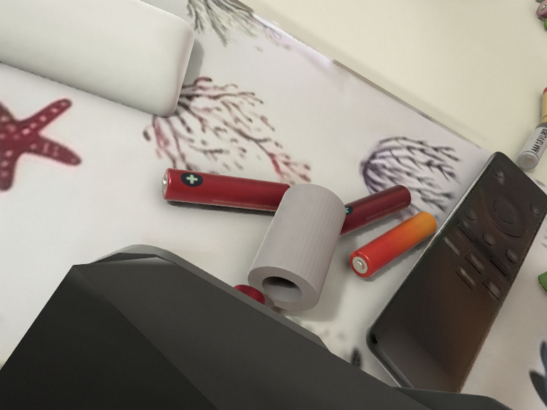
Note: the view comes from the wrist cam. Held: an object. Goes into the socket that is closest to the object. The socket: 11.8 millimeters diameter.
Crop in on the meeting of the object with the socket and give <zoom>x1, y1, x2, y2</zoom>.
<zoom>180, 150, 330, 300</zoom>
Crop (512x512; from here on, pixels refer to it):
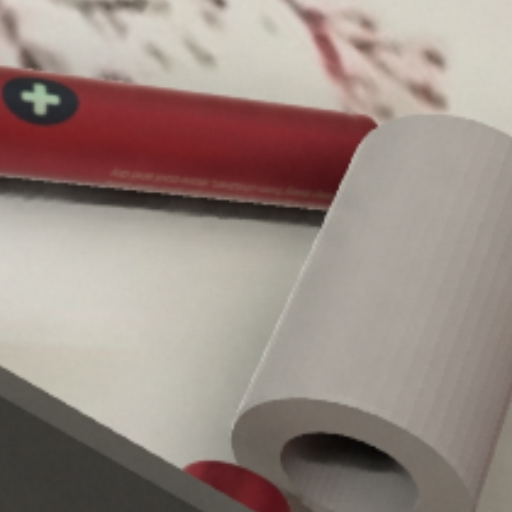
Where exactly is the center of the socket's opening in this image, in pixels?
x=349, y=477
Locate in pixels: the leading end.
x=241, y=482
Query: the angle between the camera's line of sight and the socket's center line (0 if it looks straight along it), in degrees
60°
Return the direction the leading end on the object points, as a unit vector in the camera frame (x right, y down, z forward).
[0.32, -0.71, 0.62]
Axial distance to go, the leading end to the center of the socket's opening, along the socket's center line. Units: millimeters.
2.1 mm
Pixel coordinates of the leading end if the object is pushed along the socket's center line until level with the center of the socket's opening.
x=251, y=460
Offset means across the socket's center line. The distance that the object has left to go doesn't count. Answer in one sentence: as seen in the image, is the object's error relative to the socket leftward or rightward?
Its error is leftward.
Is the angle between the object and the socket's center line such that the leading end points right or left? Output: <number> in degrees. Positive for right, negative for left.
0
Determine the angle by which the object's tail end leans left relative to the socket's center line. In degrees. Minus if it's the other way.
0
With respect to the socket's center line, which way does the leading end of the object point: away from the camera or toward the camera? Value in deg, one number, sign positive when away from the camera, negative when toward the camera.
-1
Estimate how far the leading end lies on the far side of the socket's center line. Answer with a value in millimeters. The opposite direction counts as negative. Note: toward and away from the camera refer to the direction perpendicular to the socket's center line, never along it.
+3.6
